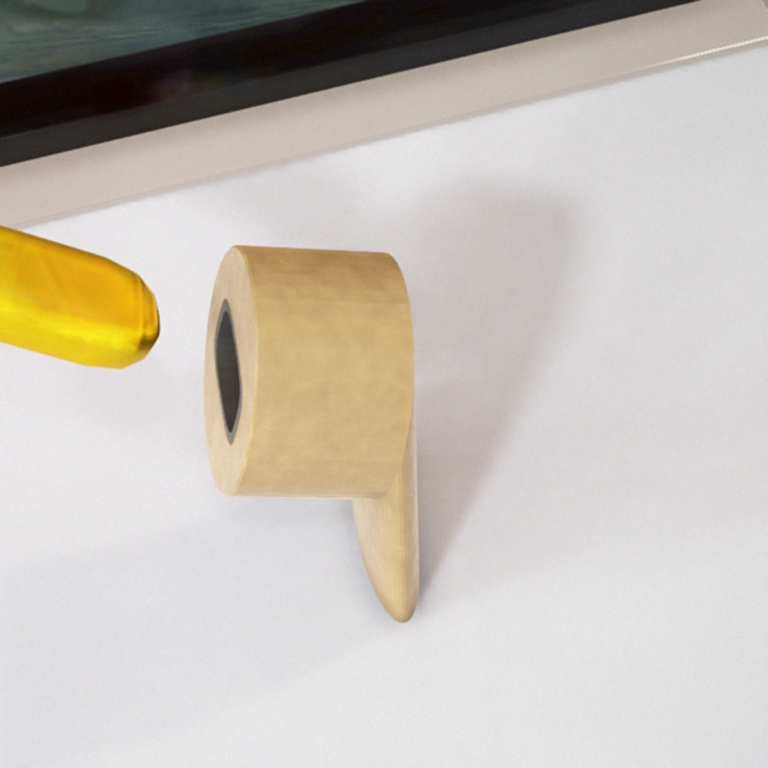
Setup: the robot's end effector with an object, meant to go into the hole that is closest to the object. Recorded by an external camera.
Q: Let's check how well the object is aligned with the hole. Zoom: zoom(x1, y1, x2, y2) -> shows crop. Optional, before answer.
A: zoom(0, 160, 330, 490)
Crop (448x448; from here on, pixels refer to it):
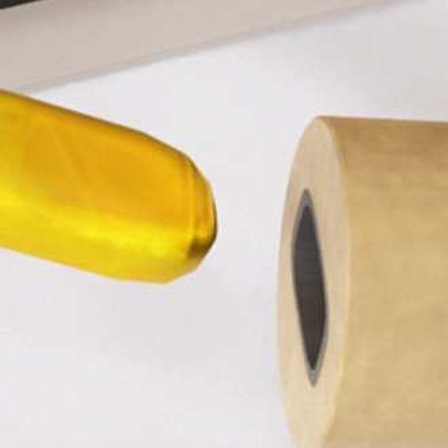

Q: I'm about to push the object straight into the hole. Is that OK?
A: Not yet. Swing the object's back end 13 degrees toward the bottom of the picture and 8 degrees further from the camera, pivoting on its leading end. Move the object 9.2 mm toward the bottom of the picture and 4.8 mm further from the camera. Then push it straight in.

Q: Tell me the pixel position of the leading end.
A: (212, 228)

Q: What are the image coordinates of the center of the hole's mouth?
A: (309, 286)

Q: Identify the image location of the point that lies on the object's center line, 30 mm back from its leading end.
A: (44, 180)

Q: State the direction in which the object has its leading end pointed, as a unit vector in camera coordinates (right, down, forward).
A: [0.88, 0.25, 0.40]

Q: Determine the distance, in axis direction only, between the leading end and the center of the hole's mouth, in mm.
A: 18.0 mm

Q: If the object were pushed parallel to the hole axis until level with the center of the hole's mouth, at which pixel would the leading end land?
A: (317, 233)

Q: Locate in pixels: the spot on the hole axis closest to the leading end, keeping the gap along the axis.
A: (205, 282)

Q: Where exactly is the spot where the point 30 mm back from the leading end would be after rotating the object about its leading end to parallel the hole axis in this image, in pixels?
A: (34, 221)
